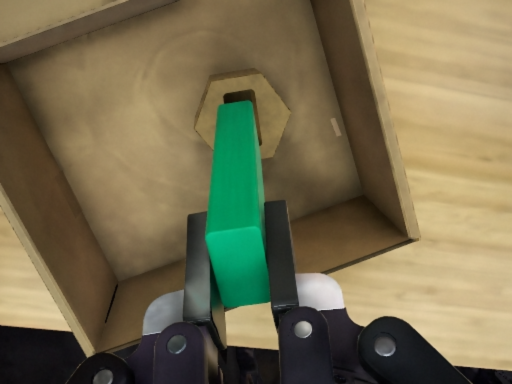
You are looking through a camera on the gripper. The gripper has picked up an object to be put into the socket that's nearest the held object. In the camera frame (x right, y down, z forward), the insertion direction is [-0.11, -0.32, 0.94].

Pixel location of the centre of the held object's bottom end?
[239, 132]

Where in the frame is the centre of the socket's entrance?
[243, 120]

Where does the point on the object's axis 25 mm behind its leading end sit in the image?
[239, 159]

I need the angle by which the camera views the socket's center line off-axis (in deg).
11°

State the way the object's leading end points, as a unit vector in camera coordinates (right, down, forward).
[-0.03, -0.54, 0.84]

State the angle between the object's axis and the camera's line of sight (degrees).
25°

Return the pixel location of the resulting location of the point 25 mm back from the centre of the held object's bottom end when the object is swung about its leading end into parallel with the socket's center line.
[244, 145]

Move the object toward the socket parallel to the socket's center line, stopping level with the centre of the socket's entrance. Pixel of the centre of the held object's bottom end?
[235, 120]

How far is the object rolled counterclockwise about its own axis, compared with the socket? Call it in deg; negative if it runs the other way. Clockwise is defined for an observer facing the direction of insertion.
+1

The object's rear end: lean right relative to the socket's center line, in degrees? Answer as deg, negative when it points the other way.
-4

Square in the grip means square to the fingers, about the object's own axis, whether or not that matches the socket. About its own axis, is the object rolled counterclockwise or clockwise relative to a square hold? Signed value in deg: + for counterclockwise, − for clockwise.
0

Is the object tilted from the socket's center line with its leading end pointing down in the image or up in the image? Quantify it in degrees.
up, 14°

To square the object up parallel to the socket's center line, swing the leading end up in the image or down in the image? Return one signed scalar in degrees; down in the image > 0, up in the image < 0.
+14
